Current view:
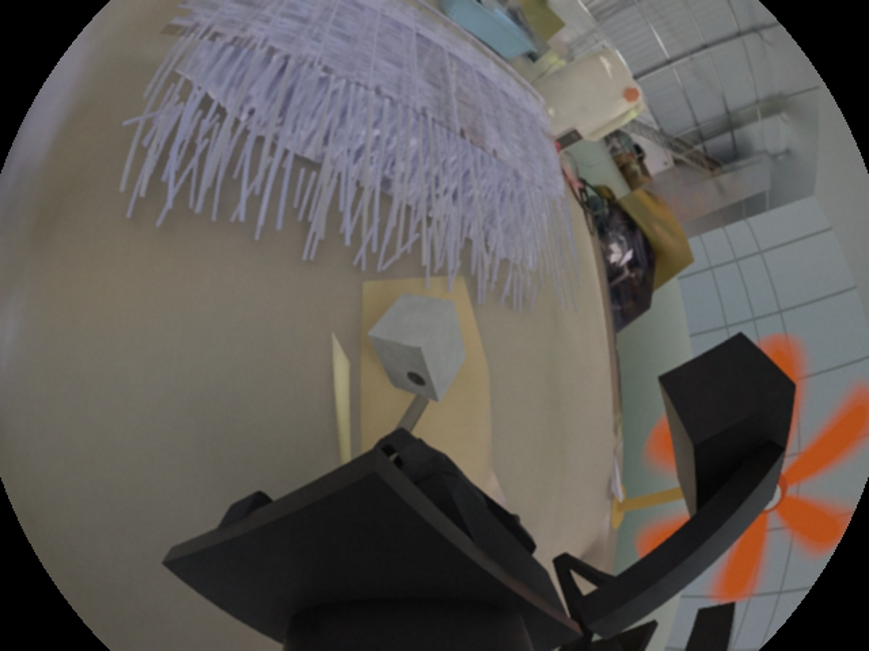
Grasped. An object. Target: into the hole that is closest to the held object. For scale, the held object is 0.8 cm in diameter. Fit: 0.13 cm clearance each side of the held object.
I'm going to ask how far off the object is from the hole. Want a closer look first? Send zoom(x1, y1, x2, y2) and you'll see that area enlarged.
zoom(370, 330, 510, 470)
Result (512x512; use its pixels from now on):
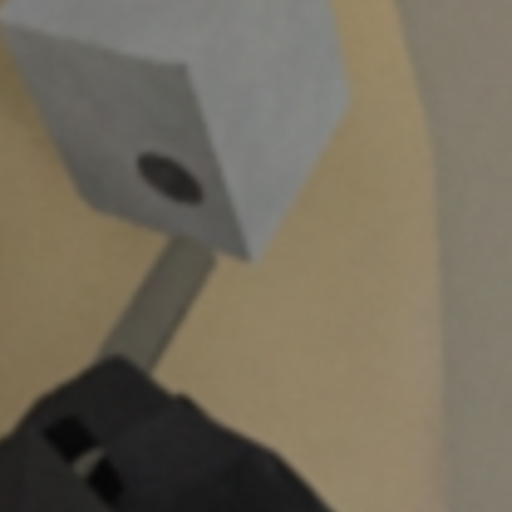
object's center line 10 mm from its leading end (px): (162, 301)
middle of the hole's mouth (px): (169, 179)

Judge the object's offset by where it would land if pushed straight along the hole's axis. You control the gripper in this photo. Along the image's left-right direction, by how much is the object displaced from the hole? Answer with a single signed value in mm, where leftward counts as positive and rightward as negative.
-9.0 mm

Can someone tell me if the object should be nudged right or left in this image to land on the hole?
It should be nudged left.
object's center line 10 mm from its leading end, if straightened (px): (159, 303)

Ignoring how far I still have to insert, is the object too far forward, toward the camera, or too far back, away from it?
It's too far forward.

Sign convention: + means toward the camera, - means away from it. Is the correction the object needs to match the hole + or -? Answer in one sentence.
The correction is -.
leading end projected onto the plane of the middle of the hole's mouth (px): (229, 192)
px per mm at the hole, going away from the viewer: 2.8
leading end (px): (193, 250)
